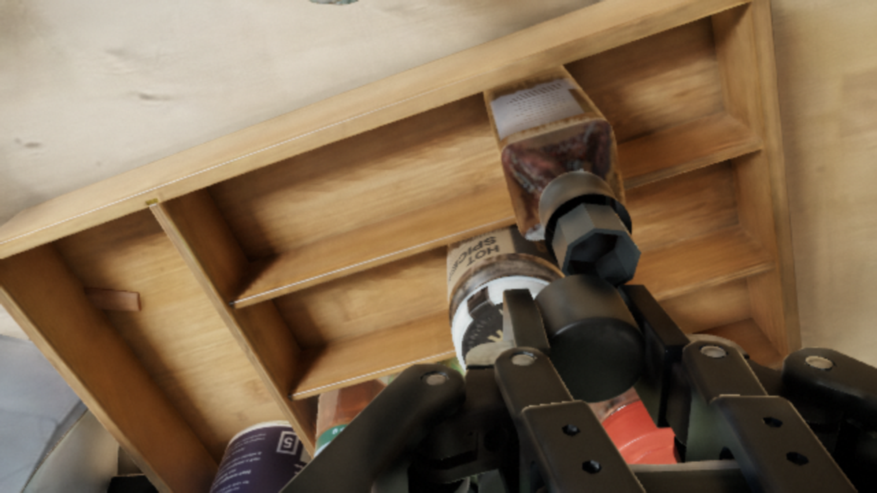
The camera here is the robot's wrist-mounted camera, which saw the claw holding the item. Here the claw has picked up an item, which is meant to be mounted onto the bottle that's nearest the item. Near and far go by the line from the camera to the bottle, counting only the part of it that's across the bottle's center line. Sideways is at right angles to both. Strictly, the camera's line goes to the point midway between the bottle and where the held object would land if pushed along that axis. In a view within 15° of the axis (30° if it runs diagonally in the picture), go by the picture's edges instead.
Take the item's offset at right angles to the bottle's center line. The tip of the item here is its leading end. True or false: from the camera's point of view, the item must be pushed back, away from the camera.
False
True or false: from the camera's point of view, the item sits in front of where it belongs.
False
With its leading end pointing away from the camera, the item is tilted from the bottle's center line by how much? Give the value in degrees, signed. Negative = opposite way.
-1
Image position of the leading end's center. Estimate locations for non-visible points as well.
[575, 314]
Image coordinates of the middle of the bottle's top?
[601, 262]
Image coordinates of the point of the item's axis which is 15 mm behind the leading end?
[588, 349]
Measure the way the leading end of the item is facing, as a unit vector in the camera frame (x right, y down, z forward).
[-0.02, -0.49, 0.87]
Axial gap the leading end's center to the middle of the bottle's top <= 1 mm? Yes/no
no
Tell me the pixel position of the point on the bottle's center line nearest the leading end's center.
[607, 276]
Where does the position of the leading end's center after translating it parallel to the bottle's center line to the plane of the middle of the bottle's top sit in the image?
[570, 299]
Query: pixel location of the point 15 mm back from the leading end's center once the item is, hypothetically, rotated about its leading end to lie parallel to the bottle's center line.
[587, 349]
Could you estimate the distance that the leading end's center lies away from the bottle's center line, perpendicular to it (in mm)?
14.1
